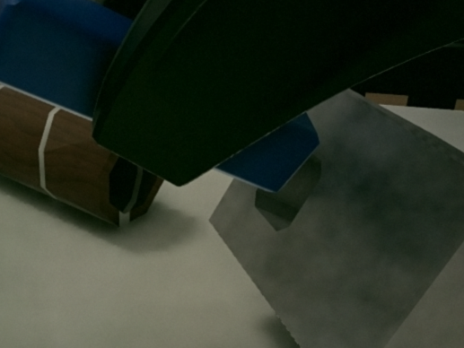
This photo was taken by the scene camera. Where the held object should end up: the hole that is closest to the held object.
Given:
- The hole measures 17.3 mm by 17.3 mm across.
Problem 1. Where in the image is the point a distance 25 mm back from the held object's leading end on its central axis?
(191, 105)

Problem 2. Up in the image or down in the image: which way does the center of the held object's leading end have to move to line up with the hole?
Down

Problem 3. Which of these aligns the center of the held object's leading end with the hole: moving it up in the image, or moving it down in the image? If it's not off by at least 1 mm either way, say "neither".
Down

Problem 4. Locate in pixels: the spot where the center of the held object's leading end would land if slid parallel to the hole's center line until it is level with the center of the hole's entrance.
(311, 159)

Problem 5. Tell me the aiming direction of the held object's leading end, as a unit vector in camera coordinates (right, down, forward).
[0.86, 0.30, 0.41]

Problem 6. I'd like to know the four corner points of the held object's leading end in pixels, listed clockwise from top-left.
(304, 104), (325, 145), (281, 196), (263, 154)

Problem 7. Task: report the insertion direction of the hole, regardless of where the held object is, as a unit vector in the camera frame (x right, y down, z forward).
[0.85, 0.32, 0.41]

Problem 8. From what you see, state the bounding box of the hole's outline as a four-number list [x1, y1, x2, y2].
[249, 135, 328, 237]

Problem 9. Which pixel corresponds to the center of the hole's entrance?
(286, 184)

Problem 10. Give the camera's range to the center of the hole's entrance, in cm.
15.5 cm

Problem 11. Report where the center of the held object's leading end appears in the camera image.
(292, 150)

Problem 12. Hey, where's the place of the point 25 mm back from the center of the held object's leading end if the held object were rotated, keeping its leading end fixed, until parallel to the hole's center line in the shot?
(192, 102)

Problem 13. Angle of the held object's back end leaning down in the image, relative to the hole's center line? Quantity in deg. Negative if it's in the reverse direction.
1

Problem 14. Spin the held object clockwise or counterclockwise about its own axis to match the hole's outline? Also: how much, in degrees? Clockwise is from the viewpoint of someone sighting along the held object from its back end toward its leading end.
16° counterclockwise

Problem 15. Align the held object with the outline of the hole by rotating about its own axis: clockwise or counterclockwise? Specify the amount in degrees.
16° counterclockwise

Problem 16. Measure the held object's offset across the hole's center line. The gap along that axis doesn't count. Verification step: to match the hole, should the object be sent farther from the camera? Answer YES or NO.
YES

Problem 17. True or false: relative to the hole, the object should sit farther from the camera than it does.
True
